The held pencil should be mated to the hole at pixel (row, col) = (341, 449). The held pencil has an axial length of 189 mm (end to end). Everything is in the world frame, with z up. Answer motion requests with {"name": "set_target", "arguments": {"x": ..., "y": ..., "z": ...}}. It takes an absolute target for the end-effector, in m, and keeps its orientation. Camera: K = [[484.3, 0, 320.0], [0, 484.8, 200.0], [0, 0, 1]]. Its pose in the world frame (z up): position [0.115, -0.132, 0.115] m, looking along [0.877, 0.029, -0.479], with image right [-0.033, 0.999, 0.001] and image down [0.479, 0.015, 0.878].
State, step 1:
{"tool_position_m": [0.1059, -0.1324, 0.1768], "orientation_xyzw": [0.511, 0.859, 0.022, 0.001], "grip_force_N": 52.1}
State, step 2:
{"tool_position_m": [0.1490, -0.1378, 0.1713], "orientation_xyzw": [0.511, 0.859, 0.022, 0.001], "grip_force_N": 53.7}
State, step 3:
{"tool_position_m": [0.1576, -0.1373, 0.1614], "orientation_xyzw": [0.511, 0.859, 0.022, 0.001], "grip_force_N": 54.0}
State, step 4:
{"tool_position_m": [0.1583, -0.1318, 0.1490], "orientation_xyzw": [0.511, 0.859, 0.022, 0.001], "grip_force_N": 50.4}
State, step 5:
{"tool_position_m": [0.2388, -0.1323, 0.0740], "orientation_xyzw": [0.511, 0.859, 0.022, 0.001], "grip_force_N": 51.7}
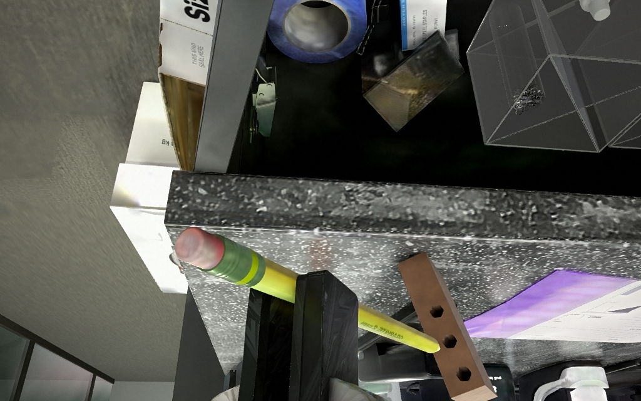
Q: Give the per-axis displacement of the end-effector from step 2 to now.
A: [0.0898, 0.0055, -0.0973]
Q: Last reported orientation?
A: [0.511, 0.859, 0.022, 0.001]
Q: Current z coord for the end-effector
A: 0.0740
